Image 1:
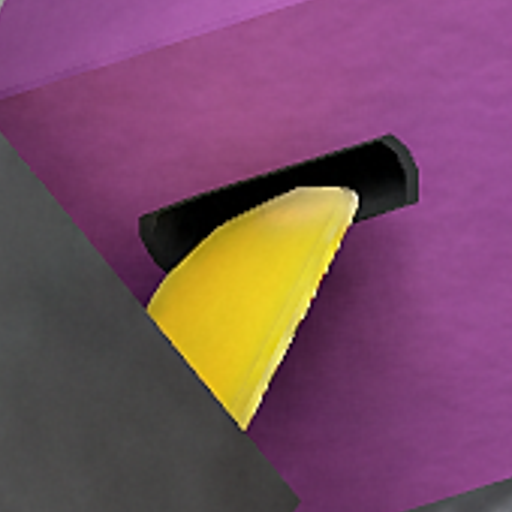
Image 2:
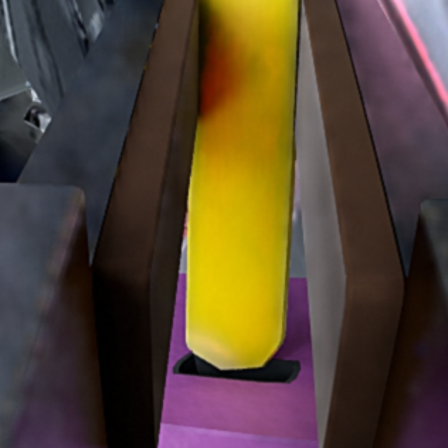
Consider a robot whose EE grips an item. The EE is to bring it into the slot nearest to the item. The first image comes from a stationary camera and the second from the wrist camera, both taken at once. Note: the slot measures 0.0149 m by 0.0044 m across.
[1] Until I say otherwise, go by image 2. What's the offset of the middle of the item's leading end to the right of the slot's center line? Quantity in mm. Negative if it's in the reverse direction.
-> -1
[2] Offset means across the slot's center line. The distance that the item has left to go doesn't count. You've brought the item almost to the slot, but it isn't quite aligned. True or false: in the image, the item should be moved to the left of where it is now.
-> False
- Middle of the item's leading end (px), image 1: (288, 198)
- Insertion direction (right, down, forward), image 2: [0.18, 0.93, 0.33]
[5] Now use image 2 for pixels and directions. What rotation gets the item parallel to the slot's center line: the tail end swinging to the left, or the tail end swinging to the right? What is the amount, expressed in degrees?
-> 10° left
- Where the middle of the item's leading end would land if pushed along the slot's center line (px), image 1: (287, 199)
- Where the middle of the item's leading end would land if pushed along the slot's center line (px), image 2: (231, 369)
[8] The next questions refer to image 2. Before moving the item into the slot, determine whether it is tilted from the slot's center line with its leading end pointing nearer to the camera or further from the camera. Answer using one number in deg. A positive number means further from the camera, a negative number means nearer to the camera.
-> +5
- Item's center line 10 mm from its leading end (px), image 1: (233, 296)
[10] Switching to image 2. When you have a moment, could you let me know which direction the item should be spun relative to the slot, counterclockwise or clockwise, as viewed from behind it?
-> Clockwise
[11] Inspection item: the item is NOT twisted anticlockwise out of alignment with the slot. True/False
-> False
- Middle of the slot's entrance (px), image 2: (235, 368)
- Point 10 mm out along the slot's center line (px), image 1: (261, 295)
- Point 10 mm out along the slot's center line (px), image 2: (222, 300)
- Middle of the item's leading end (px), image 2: (231, 370)
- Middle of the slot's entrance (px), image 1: (281, 207)
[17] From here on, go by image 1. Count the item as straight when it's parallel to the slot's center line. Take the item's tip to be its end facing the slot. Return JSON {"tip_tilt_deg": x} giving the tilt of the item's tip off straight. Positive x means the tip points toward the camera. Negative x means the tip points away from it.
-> {"tip_tilt_deg": 7}
